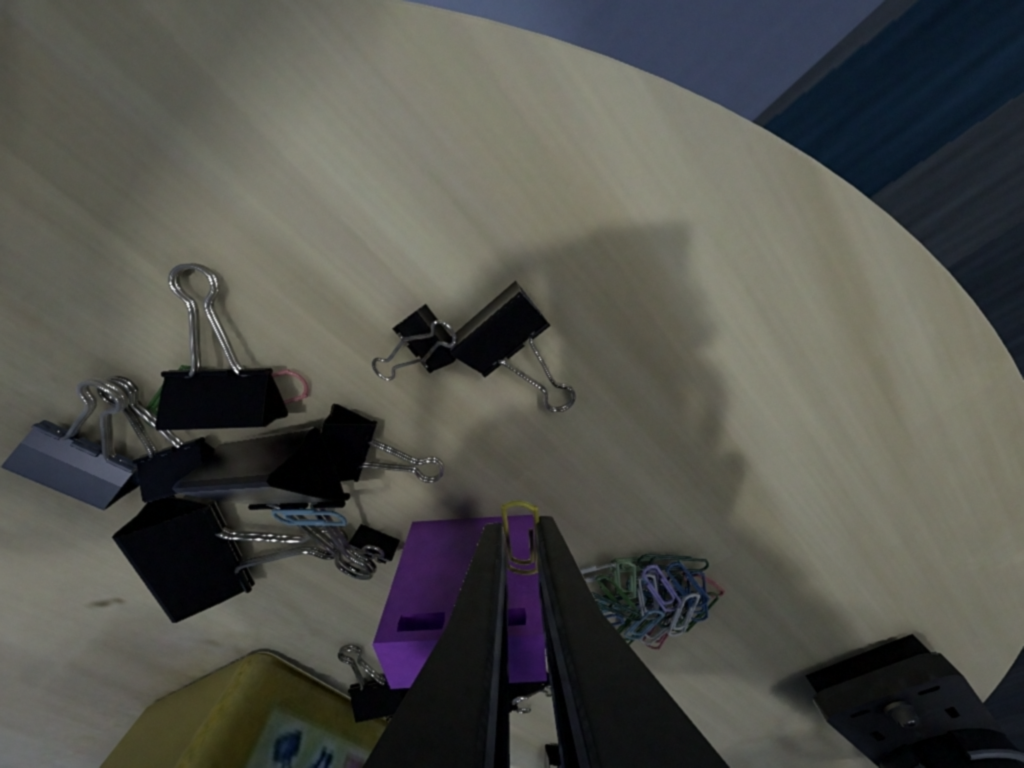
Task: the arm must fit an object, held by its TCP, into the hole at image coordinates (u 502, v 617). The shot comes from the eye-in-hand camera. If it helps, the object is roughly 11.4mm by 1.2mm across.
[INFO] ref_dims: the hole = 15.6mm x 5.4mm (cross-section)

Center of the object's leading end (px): (522, 573)
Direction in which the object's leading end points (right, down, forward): [0.06, 0.79, 0.62]
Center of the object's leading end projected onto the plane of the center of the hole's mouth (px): (524, 597)
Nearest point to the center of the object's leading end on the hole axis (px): (499, 593)

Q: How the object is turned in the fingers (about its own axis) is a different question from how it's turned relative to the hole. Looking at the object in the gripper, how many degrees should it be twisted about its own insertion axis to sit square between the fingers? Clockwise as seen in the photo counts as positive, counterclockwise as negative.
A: -10°

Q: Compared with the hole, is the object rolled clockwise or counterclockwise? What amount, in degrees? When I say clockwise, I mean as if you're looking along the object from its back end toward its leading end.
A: Clockwise, 9°

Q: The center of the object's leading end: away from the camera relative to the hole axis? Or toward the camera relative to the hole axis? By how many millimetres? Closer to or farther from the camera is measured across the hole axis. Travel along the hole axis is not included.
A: Away, 5.6 mm

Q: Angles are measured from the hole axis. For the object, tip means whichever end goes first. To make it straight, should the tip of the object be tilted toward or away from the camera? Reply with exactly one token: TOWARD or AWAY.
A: TOWARD

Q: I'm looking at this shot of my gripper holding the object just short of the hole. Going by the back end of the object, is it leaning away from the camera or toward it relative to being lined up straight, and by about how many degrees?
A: Toward the camera, 13°
